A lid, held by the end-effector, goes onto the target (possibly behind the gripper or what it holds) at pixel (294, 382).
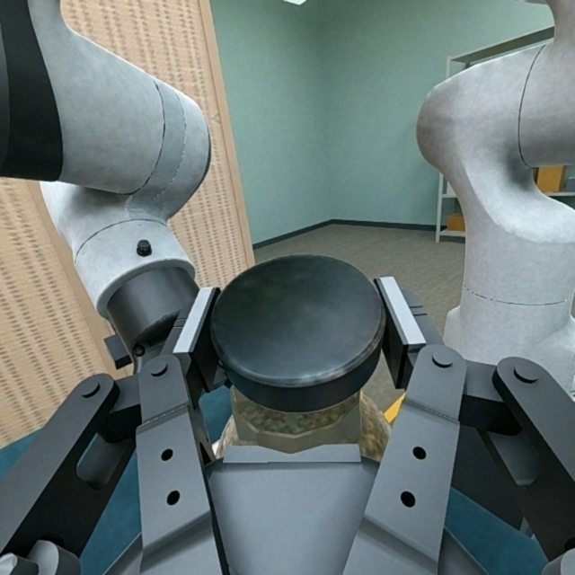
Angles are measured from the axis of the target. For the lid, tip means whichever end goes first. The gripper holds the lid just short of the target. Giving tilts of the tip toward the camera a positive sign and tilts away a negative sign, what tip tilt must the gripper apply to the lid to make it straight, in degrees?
+20°
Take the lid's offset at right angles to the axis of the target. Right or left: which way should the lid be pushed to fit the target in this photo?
It should be pushed to the left.
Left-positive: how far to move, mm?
4.7 mm
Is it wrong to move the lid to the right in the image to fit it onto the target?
Yes
